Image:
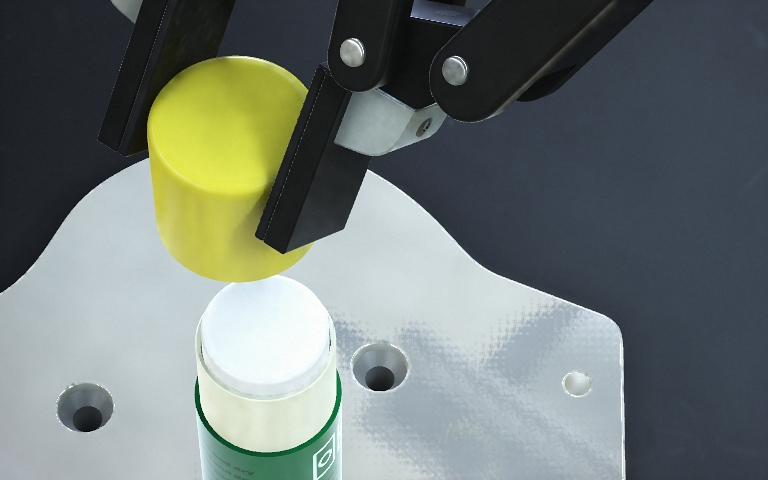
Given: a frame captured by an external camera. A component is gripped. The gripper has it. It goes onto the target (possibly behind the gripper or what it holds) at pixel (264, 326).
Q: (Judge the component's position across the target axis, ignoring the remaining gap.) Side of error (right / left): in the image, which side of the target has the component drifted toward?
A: Left
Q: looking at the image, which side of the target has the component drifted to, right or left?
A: left
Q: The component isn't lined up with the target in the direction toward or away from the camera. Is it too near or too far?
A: Too far
